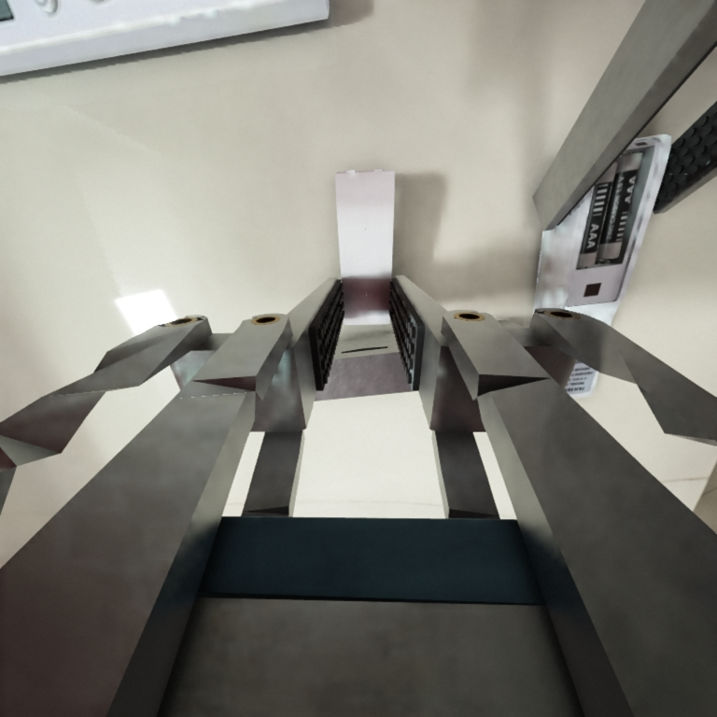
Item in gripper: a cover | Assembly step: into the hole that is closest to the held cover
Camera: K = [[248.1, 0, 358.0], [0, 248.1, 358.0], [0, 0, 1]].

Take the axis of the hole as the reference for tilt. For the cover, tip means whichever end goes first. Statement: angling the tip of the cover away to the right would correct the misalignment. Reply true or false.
true
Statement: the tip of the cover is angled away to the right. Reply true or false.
false
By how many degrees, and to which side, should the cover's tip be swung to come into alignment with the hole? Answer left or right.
6 degrees, right
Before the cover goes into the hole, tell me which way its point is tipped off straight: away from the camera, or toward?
Away
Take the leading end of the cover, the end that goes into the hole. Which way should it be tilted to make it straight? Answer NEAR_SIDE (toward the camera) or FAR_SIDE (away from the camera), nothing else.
NEAR_SIDE
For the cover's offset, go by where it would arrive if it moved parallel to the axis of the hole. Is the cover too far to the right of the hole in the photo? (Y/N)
Y
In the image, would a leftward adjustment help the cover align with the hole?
Yes
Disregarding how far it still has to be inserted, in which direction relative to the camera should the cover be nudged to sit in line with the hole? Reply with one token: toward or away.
toward
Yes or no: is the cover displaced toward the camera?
No
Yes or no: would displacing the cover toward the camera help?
Yes
